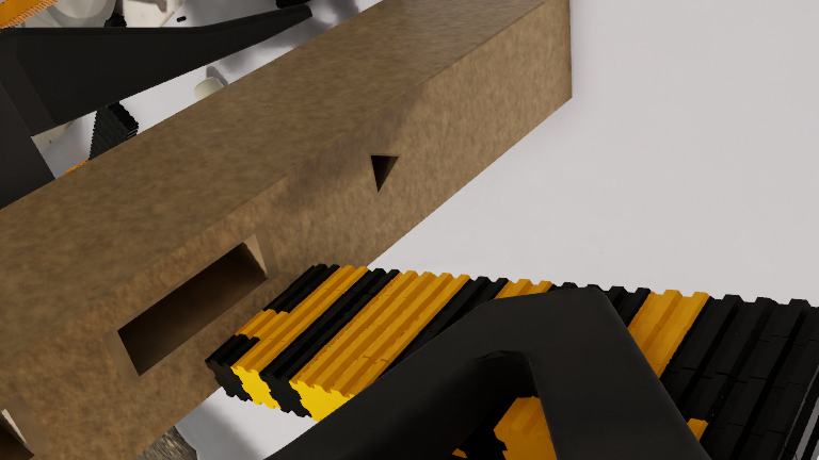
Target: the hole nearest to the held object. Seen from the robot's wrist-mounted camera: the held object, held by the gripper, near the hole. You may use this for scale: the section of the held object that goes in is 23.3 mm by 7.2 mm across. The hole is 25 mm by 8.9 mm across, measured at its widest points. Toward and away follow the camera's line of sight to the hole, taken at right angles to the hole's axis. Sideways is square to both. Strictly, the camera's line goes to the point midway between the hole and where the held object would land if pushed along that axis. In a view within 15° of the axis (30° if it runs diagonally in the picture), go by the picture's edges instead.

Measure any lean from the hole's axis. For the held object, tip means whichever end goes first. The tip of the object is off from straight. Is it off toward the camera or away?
away

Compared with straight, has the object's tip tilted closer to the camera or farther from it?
Farther from the camera.

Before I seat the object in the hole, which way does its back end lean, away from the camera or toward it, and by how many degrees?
Toward the camera, by 12 degrees.

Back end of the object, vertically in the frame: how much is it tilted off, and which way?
11°, up

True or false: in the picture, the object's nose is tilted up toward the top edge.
False

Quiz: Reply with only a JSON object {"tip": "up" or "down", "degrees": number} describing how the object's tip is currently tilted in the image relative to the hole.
{"tip": "down", "degrees": 11}

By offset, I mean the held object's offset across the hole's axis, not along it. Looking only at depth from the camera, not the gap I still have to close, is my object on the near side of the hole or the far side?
It's on the far side.

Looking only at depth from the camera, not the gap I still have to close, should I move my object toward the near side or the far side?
Toward the near side.

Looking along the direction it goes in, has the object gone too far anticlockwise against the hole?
Yes

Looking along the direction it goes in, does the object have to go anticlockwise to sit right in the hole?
No

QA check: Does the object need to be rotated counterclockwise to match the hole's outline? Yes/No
No

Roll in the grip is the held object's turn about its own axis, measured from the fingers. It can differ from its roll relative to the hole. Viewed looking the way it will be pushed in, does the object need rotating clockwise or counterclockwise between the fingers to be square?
clockwise
